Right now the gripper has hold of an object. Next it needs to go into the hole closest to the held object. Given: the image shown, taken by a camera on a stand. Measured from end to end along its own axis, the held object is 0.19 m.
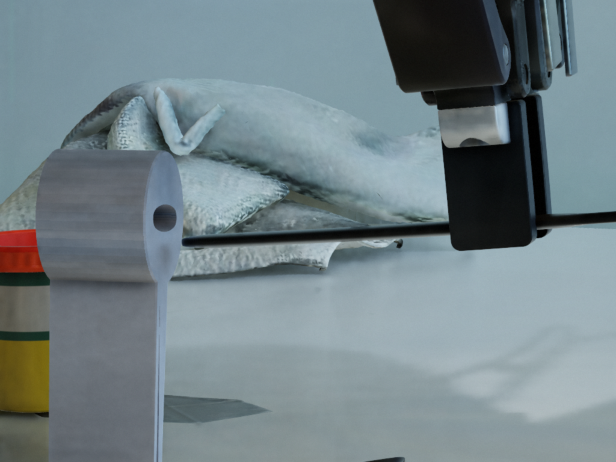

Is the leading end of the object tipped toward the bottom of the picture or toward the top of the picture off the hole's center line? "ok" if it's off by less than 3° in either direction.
down
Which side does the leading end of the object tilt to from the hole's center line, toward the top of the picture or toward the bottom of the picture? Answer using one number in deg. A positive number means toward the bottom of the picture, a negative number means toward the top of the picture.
5
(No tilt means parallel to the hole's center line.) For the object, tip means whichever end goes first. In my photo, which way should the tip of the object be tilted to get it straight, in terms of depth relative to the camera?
Toward the camera
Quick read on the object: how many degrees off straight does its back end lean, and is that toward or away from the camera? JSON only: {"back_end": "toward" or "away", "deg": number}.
{"back_end": "toward", "deg": 8}
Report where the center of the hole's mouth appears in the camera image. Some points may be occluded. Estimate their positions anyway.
(165, 218)
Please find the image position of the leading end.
(184, 242)
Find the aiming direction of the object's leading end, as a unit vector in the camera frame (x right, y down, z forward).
[-0.94, 0.06, 0.35]
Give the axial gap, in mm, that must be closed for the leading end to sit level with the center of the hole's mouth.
5.8 mm
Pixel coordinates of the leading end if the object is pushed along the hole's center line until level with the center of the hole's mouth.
(164, 241)
